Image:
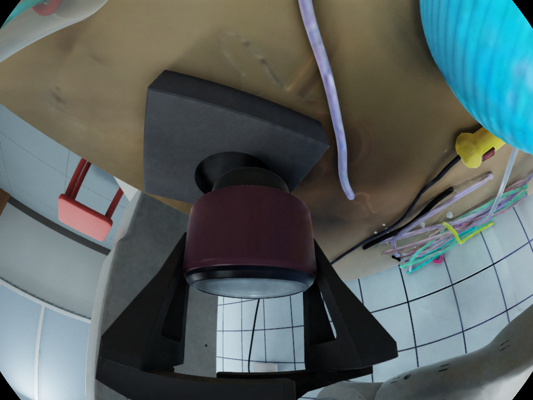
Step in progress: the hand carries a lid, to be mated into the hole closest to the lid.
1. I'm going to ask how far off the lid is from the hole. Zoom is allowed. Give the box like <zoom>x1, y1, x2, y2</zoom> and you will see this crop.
<zoom>150, 110, 390, 350</zoom>
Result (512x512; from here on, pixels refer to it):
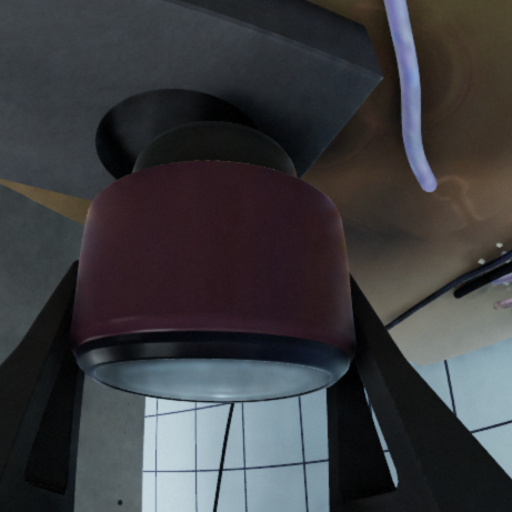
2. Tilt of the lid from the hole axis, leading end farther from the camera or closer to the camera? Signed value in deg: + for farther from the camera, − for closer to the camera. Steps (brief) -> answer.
Leading end at [215, 169]
50 mm back along its center line: [211, 328]
If it were straight, that would be at [212, 325]
The difference has a component of 3.0 px farther from the camera
At about 1.39 px/mm, that's 3.0 / 1.39 = 2.2 mm
Its rear end leans asin(2.2 / 50) = 3° that way, so its leading end points closer to the camera
Answer: -3
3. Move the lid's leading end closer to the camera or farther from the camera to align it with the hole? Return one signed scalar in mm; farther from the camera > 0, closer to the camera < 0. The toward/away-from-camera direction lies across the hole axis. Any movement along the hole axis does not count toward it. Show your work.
Leading end at [215, 169], hole at [178, 152]
Gap along the axis ≈ 1.8 mm
Pushed straight in, it lands at [215, 165]
Its miss has a component of 10.6 px farther from the camera
Scale that way ≈ 2.16 px/mm
Offset = 10.6 / 2.16 = 4.9 mm
Answer: -4.9
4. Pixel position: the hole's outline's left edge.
[95, 148]
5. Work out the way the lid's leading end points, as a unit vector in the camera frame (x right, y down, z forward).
[-0.02, -0.82, 0.57]
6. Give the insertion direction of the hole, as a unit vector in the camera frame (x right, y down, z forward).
[-0.03, -0.80, 0.60]
